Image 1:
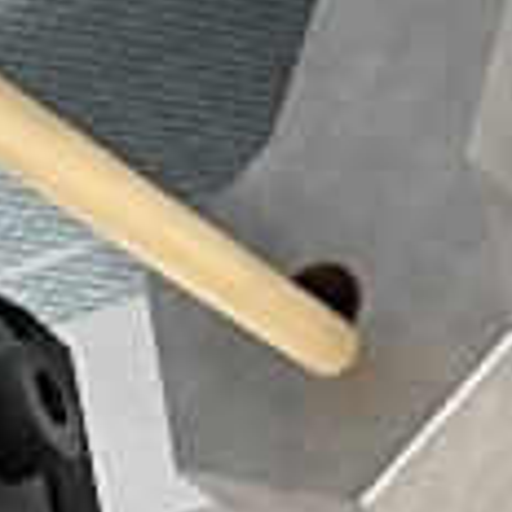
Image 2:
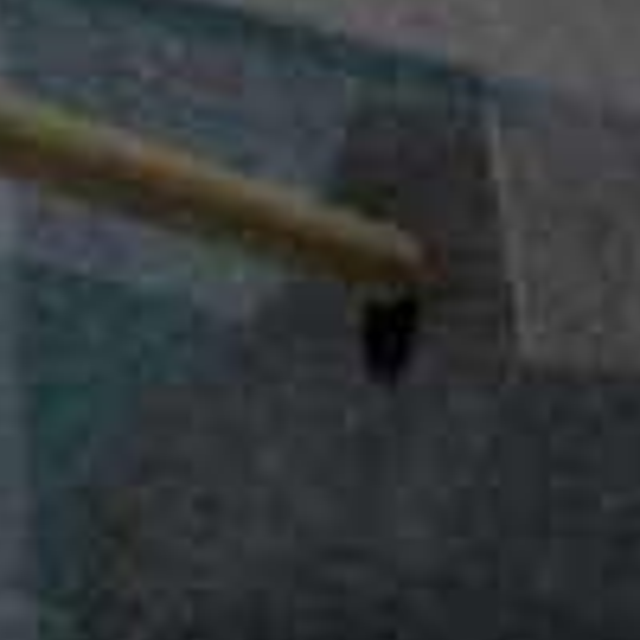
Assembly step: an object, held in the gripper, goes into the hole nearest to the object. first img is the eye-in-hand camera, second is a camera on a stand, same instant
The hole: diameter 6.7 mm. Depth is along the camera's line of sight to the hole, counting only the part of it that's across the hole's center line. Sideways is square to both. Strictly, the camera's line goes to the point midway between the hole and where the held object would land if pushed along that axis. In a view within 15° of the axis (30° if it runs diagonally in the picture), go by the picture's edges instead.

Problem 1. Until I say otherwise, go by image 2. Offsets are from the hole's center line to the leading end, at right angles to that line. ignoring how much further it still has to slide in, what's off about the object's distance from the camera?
it's too close
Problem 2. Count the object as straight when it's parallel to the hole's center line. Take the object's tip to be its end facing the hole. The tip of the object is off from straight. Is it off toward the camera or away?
away
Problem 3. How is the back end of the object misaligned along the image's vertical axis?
Tilted up
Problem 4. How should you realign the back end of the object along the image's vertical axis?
Tilt it down
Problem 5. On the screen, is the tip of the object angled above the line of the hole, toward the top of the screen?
No
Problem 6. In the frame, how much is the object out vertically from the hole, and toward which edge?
4 mm, toward the top edge
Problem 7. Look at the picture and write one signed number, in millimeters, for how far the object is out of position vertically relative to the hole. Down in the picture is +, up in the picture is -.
-4 mm
